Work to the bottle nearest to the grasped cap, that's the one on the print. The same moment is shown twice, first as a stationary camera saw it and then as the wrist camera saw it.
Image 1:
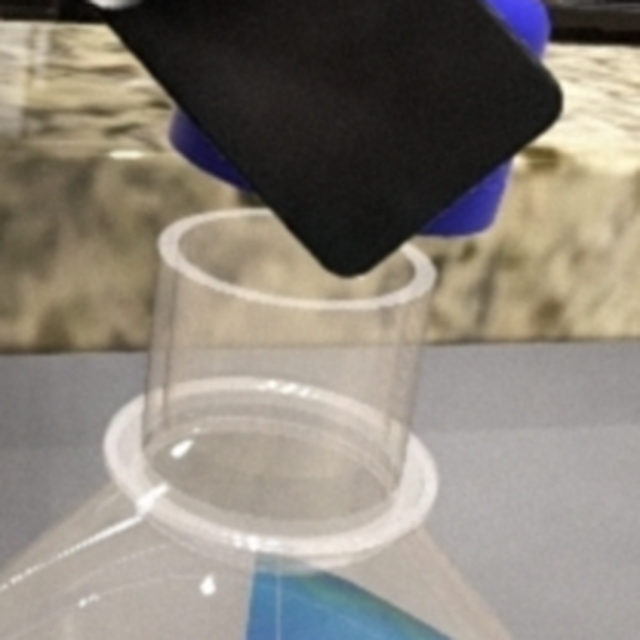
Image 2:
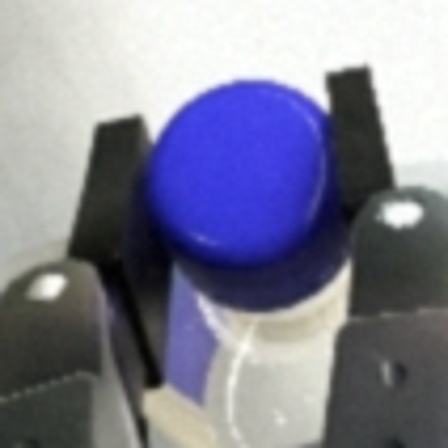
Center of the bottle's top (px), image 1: [296, 254]
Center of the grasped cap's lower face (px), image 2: [265, 216]
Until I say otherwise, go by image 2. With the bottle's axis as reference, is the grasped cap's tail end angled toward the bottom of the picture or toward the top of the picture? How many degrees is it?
Up, 7.3°
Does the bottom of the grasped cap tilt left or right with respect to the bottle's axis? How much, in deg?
Right, 4.2°
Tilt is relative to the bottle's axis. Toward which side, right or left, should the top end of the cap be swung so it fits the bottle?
right
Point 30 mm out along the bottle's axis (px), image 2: [257, 186]
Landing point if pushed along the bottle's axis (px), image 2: [270, 228]
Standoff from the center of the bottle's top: 8 mm
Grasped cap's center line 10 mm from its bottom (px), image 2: [254, 189]
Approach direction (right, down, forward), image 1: [-0.09, 0.94, 0.34]
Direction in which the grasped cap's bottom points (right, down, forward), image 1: [-0.23, 0.92, 0.31]
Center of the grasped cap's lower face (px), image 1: [328, 174]
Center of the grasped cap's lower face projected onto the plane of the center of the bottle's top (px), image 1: [318, 254]
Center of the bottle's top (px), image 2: [277, 239]
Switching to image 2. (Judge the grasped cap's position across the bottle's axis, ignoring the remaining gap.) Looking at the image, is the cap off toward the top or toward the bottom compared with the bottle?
It's off toward the top of the image.
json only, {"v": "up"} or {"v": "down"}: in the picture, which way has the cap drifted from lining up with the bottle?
{"v": "up"}
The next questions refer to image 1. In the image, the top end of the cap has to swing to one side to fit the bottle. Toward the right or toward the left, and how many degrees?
Toward the left, 8.0°
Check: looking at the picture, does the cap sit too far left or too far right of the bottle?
Too far right
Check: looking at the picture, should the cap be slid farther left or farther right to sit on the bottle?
Farther left
